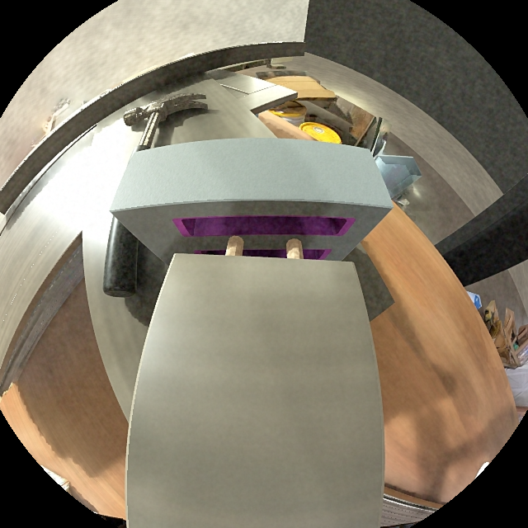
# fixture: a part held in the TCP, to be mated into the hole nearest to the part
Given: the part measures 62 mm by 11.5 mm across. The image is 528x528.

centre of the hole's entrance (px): (265, 226)
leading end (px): (265, 241)
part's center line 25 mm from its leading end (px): (262, 299)
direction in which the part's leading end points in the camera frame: [0.03, -0.77, 0.64]
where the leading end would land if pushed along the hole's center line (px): (264, 225)

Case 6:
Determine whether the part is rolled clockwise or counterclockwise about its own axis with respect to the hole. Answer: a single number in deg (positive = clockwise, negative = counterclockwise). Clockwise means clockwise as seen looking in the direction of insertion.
0.4

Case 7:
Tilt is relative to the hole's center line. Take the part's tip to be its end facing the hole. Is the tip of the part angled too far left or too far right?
Too far right

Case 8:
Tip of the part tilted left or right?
Right

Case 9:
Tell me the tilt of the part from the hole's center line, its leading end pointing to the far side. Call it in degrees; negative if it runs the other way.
20.4

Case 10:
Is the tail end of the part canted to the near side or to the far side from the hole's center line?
near side
